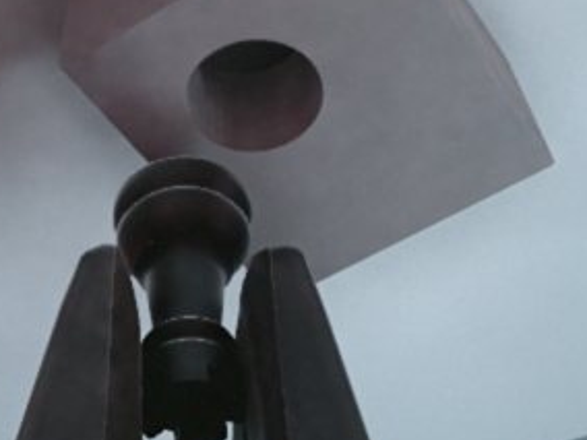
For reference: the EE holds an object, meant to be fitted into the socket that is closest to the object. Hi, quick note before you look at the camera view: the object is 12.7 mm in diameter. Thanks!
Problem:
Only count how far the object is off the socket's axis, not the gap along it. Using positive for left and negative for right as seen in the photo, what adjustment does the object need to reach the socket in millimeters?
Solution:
-7.5 mm
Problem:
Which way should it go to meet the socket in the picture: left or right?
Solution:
Right
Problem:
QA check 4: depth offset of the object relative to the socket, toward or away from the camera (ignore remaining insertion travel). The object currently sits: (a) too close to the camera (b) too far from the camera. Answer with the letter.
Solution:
b
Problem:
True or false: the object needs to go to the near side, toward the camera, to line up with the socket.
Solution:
True
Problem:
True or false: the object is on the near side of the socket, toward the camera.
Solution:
False
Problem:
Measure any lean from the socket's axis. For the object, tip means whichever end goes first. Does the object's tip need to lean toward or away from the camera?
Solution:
It needs to lean away from the camera.
